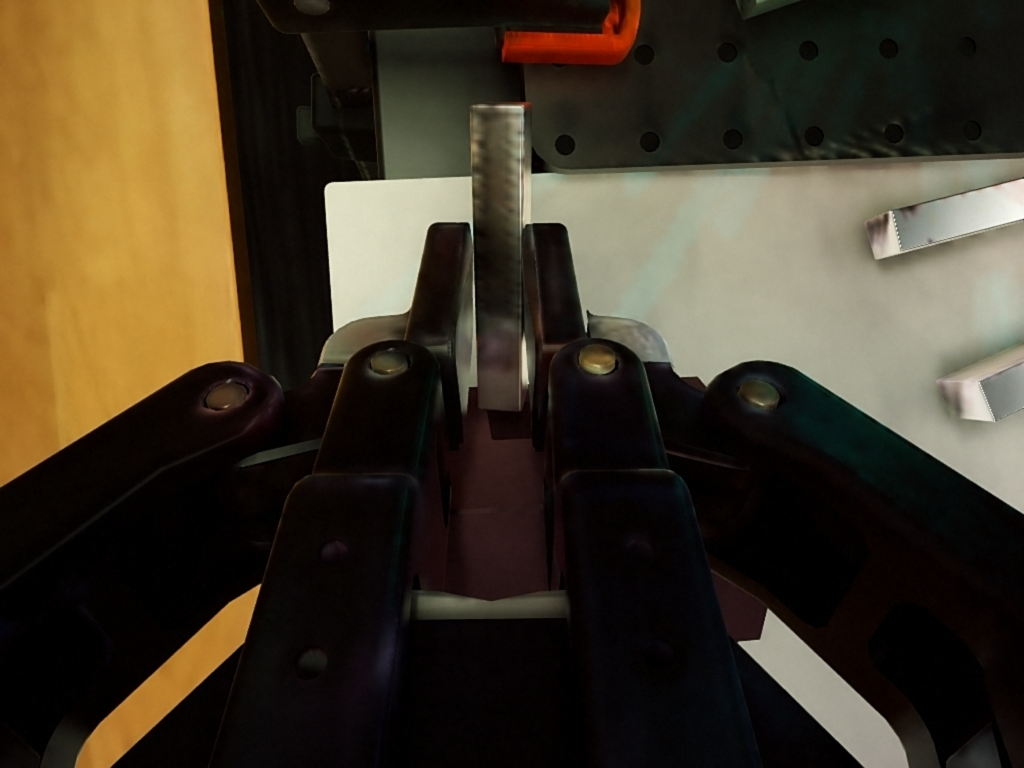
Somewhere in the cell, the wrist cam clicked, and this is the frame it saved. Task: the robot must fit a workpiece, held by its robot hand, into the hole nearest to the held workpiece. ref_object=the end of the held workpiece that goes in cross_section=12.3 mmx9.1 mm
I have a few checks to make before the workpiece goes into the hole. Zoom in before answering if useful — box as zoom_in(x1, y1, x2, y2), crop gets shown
zoom_in(340, 150, 700, 510)
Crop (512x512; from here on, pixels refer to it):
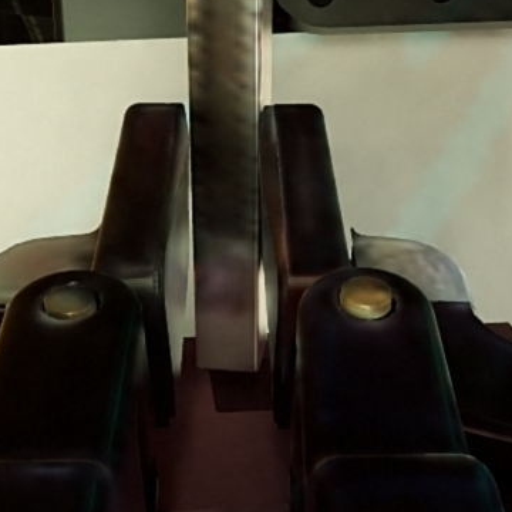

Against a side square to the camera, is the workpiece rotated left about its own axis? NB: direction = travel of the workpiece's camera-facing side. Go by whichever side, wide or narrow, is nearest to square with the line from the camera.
Yes

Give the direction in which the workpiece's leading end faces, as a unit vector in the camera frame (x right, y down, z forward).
[0.00, 0.90, 0.44]

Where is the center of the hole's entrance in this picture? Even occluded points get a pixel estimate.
(253, 383)

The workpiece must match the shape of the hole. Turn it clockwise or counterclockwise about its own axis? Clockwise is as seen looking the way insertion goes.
Counterclockwise

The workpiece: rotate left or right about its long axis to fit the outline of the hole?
Right

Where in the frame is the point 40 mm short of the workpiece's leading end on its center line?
(231, 79)

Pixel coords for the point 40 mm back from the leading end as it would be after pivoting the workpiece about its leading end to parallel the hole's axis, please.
(231, 79)

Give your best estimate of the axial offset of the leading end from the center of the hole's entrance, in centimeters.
0.14 cm

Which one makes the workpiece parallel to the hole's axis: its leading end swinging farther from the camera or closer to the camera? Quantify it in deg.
0°

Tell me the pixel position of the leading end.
(232, 355)

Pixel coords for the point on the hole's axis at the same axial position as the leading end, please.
(253, 375)

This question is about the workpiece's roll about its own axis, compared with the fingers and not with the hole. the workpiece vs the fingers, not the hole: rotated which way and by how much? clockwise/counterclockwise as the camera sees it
clockwise, 8°

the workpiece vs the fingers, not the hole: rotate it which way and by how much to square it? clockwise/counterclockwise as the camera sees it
counterclockwise, 8°

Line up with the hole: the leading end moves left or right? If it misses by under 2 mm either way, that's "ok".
Right

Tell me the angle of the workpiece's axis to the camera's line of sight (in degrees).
62°

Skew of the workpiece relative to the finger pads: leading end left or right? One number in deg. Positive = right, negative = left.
0

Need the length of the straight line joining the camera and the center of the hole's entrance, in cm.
13.1 cm

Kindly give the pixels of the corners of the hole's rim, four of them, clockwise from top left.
(207, 360), (287, 356), (304, 408), (215, 413)

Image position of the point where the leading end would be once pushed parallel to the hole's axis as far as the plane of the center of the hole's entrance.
(232, 363)

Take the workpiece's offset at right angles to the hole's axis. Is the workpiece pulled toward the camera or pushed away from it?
pushed

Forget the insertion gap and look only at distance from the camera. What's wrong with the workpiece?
Too far from the camera.
